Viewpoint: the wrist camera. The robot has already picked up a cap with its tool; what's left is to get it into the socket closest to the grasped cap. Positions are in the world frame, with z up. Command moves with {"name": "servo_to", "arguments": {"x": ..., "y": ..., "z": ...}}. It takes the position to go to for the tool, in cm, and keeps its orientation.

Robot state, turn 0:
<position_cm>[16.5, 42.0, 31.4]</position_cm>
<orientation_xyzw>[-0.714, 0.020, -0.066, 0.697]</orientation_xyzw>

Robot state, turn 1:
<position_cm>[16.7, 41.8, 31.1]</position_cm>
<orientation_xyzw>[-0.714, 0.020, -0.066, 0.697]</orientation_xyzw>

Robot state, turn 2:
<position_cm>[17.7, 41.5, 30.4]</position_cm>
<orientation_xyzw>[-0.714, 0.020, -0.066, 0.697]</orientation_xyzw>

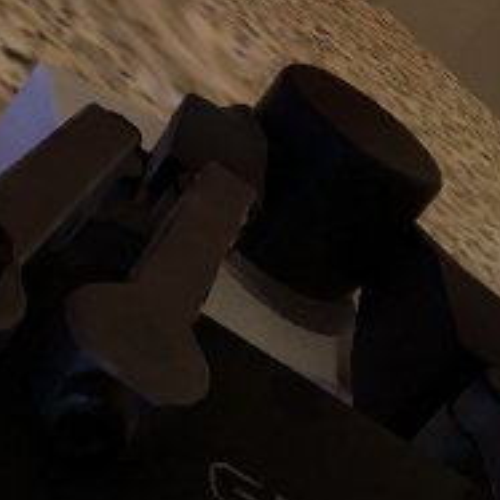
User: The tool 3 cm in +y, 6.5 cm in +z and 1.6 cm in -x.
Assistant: {"name": "servo_to", "arguments": {"x": 16.1, "y": 44.5, "z": 36.9}}
